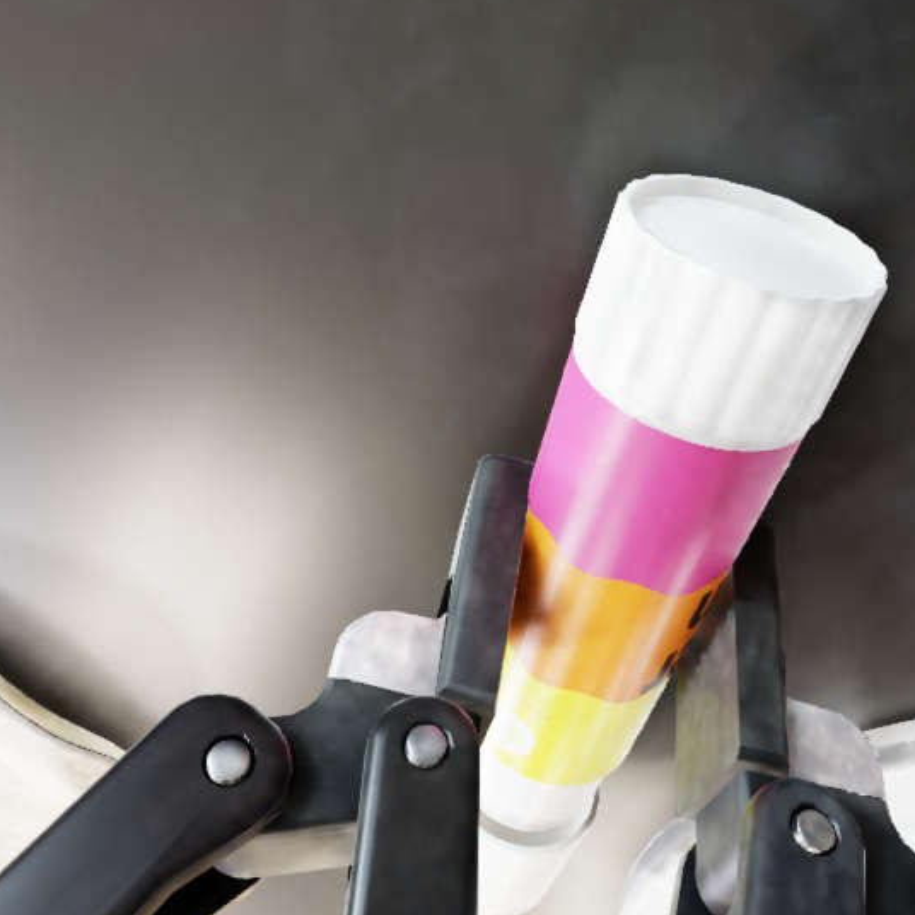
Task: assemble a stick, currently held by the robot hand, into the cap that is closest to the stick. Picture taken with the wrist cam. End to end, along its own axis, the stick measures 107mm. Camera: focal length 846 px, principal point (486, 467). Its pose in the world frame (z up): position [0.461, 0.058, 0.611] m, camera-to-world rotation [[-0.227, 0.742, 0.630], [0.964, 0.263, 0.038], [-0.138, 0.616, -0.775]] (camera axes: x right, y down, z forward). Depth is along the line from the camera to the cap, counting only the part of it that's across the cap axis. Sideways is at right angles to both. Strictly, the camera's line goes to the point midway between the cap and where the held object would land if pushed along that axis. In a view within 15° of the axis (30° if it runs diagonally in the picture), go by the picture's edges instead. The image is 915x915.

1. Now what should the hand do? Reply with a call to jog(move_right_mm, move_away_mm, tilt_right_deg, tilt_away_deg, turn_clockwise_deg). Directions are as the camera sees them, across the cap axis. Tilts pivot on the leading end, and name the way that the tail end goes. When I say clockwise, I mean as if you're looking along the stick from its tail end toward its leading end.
jog(0.0, 0.0, 2, 0, 0)
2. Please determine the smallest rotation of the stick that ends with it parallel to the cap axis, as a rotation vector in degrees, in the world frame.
[0, 1, -2]
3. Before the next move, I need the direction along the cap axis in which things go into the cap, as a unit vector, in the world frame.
[1.00, 0.00, 0.00]
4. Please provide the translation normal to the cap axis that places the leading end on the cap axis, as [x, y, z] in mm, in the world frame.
[0.0, 0.0, 0.0]
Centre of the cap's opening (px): (522, 771)
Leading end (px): (523, 770)
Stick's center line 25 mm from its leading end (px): (557, 689)
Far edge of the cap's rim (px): (549, 716)
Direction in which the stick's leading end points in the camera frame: [-0.20, 0.76, 0.62]
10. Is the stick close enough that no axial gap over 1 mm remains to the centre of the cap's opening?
Yes
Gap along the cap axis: 0.6 mm
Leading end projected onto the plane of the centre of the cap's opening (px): (522, 771)
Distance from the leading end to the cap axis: 0.0 mm
